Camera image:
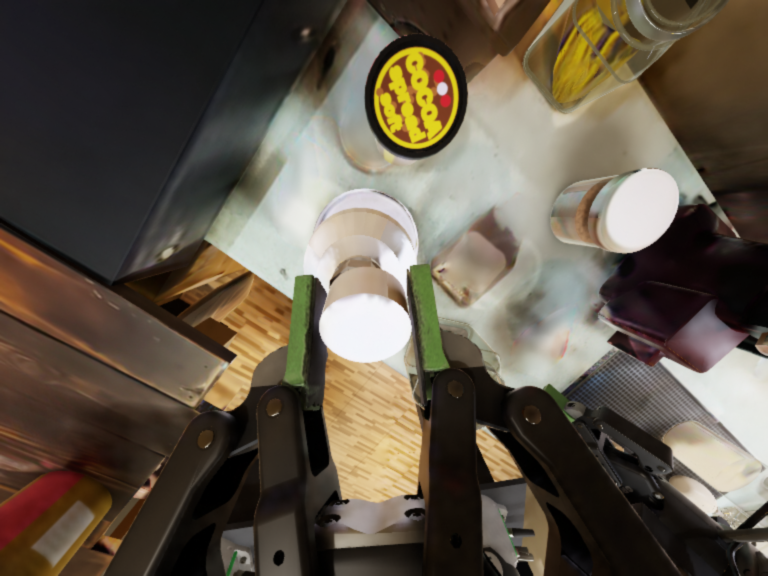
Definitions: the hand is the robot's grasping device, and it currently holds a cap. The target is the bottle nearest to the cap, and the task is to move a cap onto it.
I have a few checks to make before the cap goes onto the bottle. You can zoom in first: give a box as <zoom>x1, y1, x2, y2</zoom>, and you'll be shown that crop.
<zoom>300, 230, 440, 370</zoom>
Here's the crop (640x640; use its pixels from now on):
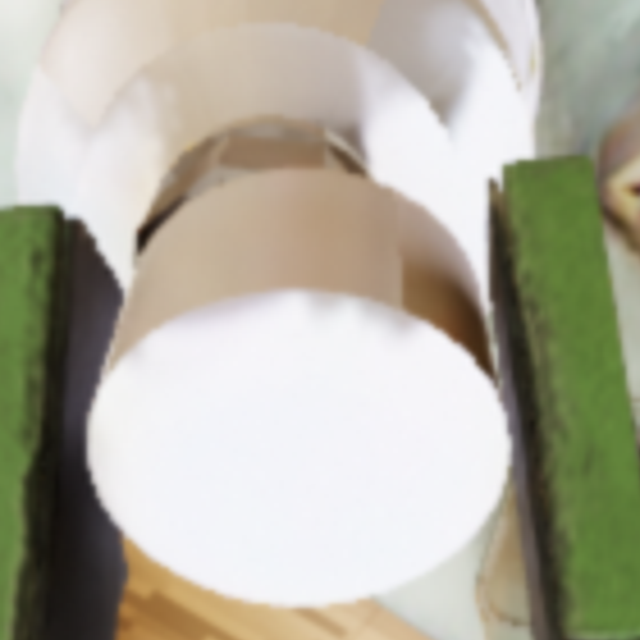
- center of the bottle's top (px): [261, 294]
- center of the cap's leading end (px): [307, 324]
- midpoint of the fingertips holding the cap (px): [298, 243]
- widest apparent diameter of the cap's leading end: 356 px
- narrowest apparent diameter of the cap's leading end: 286 px
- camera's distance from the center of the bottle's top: 10.9 cm
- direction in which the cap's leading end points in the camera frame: [-0.03, -0.54, 0.84]
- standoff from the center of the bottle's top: 9.4 mm
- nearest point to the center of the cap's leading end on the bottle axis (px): [256, 327]
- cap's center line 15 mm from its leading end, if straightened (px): [304, 390]
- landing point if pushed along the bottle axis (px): [308, 292]
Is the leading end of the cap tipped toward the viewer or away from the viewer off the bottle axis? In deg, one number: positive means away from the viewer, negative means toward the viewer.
-15.7
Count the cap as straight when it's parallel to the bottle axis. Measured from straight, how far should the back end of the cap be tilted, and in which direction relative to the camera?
15.7°, toward the camera
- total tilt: 15.8 deg
